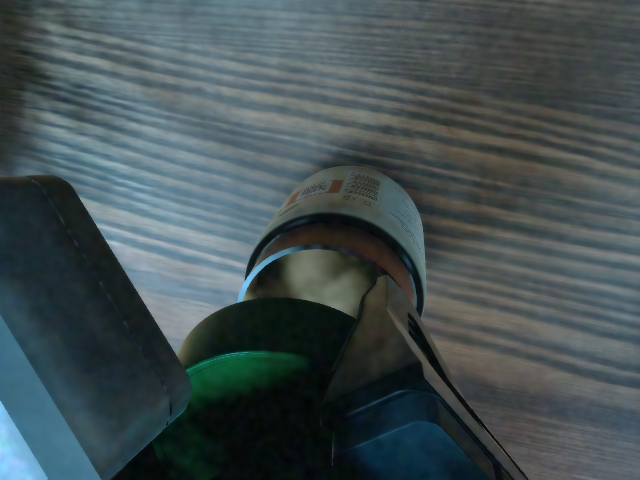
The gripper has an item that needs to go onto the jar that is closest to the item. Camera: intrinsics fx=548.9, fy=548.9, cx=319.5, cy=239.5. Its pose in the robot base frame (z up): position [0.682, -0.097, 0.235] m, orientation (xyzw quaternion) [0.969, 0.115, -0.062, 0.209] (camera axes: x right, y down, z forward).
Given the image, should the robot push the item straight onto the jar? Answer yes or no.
No. Tilt the item's tail end 4.9° left and 4.4° towards the camera, pivoting on its leading end. Shift the item 3 mm right and 6 mm towards the camera. Then guide it straight on.
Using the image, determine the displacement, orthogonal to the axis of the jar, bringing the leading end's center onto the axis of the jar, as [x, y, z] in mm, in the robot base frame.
[3.8, 6.2, 0.0]
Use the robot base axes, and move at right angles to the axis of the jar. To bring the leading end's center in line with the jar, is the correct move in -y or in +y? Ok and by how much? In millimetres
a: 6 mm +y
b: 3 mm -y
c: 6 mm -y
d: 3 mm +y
a
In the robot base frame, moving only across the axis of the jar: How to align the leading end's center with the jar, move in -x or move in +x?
+x
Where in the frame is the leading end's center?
(289, 394)
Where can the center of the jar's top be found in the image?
(322, 327)
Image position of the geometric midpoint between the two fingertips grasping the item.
(300, 345)
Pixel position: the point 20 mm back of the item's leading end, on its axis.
(277, 451)
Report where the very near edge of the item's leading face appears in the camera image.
(319, 302)
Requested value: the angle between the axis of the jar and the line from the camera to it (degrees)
33.5°
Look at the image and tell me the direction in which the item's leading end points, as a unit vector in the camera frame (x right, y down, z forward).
[0.11, -0.48, 0.87]
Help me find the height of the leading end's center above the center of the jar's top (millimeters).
28 mm
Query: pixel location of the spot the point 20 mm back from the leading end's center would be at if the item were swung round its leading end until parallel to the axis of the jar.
(272, 445)
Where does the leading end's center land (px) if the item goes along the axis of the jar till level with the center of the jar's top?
(308, 339)
